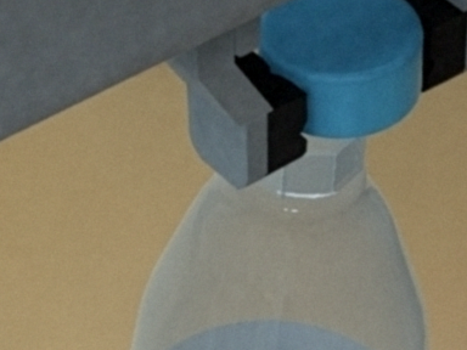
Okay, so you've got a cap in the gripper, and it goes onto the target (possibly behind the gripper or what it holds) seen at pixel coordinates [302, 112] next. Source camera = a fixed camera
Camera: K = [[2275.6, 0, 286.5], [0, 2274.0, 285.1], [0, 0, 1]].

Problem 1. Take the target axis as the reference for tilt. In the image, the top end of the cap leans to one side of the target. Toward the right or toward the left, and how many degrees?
Toward the left, 5°

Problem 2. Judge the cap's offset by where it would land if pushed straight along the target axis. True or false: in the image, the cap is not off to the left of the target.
True

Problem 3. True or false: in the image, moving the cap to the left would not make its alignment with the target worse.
True

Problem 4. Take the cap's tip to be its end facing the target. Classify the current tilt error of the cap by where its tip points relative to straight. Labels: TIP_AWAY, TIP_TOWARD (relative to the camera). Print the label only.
TIP_TOWARD

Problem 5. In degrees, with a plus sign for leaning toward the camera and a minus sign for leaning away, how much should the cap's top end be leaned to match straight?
+4°

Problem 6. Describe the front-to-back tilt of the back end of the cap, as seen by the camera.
Leaning away from the camera

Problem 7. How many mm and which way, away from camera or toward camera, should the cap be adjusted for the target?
4 mm toward the camera.

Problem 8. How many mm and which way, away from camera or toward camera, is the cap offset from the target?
4 mm away from the camera.

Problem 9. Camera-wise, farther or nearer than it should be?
Farther
